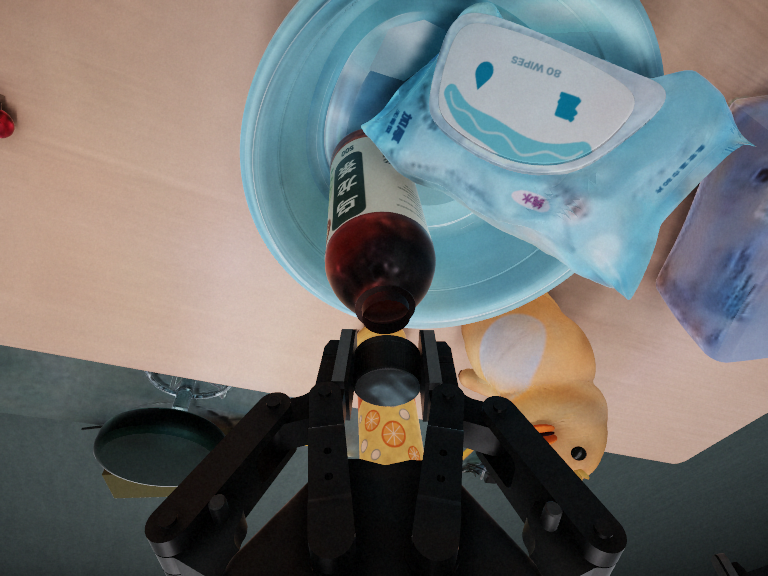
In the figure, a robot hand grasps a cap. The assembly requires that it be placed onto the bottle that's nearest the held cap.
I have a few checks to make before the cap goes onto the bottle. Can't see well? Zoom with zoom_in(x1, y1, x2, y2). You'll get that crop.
zoom_in(320, 250, 490, 420)
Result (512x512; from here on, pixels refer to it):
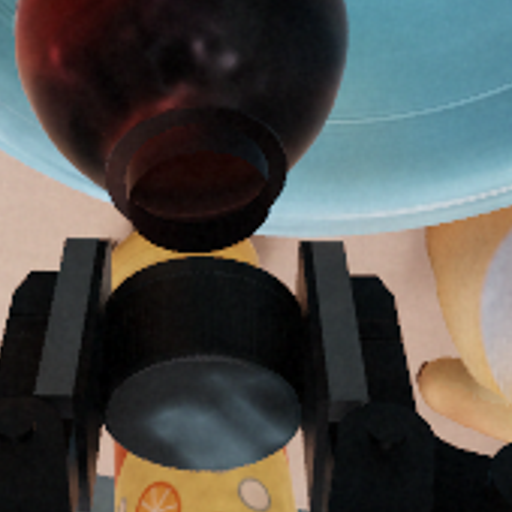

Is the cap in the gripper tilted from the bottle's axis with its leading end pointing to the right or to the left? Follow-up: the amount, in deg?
Right, 5 deg

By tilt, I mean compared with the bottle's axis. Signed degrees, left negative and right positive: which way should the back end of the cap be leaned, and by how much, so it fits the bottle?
+5°

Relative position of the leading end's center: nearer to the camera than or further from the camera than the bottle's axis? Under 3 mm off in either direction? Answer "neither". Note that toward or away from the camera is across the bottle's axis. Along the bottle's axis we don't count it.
neither

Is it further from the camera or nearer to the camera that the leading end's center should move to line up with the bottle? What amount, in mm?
Further, 1.8 mm
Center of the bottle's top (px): (196, 176)
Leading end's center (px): (203, 322)
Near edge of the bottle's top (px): (189, 107)
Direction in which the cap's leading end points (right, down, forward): [0.02, -0.67, 0.75]
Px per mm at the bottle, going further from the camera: 4.1
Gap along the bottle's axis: 33.7 mm
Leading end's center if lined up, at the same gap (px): (214, 328)
